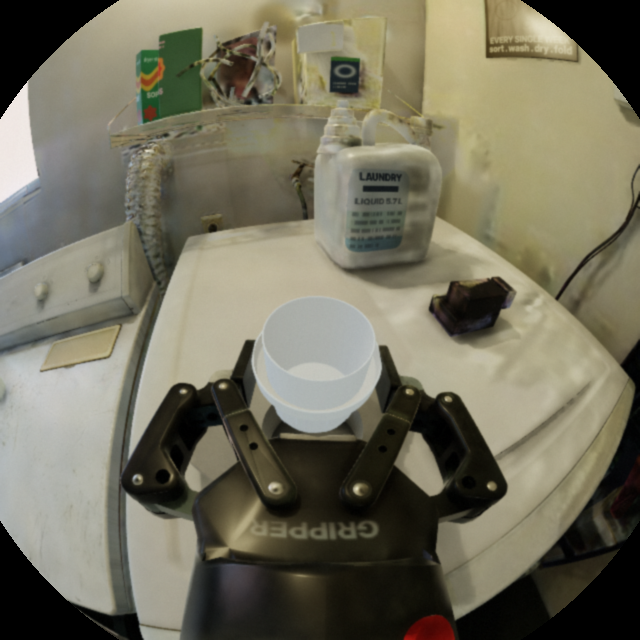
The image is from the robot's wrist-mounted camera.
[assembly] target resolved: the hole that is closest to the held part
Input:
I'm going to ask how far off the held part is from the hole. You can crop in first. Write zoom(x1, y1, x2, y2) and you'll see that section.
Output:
zoom(220, 290, 450, 520)
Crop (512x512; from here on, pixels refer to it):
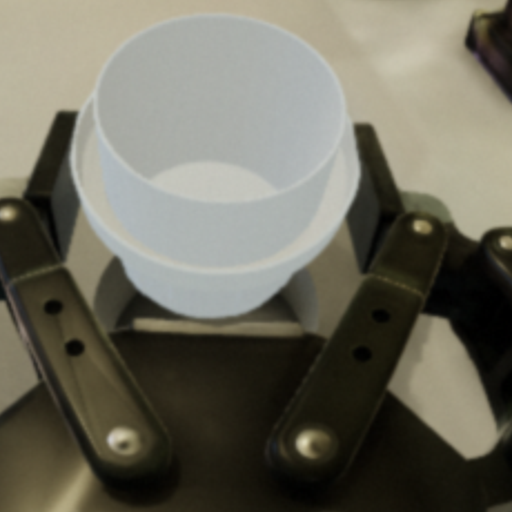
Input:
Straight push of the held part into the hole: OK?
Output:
Not yet. Tilt the held part's rear end 3° to the left and 5° away from the viewer, pivoting on its leading end. Shift the held part 2.0 mm to the left and 22.9 mm toward the viewer. Then push it straight in.
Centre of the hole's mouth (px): (205, 305)
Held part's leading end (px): (208, 234)
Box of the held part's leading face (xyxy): [116, 160, 300, 319]
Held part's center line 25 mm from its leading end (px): (212, 191)
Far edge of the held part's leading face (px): (205, 159)
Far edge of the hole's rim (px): (201, 215)
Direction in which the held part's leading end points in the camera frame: [-0.06, 0.71, 0.70]
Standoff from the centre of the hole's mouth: 4.8 mm
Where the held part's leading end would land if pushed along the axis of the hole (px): (208, 242)
